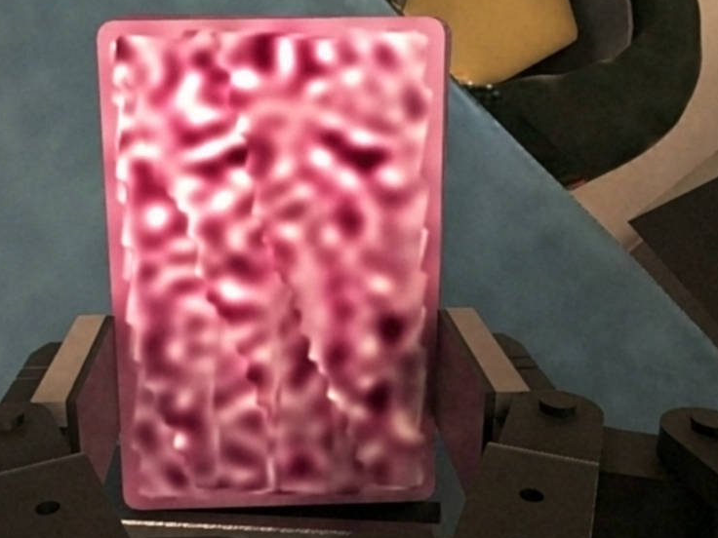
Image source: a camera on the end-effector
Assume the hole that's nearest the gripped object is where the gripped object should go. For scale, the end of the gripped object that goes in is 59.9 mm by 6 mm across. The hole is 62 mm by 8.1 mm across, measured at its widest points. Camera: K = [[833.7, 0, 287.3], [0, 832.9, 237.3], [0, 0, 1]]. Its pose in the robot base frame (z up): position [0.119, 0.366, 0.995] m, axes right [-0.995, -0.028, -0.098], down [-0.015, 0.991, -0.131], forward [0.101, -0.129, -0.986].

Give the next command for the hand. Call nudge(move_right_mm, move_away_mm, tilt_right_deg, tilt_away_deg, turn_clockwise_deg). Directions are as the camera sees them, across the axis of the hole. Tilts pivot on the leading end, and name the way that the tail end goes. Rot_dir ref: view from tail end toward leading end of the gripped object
nudge(0.1, -0.7, 0, 0, 8)

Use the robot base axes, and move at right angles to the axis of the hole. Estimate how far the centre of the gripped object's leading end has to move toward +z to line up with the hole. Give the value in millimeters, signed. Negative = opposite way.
1

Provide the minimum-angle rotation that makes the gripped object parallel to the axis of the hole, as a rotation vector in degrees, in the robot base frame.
[0, 0, 0]

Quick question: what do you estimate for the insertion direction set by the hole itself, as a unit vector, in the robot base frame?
[0.00, 0.95, -0.33]

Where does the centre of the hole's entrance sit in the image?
[279, 505]

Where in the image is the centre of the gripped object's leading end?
[279, 499]

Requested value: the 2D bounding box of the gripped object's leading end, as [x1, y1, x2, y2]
[126, 489, 427, 510]

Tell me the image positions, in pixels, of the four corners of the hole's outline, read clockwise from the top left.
[129, 487], [440, 502], [443, 524], [117, 508]

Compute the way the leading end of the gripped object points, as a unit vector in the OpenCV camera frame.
[0.00, 0.98, 0.19]

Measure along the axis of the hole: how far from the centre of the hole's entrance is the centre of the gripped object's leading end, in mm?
1 mm

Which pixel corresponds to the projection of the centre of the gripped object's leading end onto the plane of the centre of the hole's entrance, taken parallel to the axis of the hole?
[279, 503]
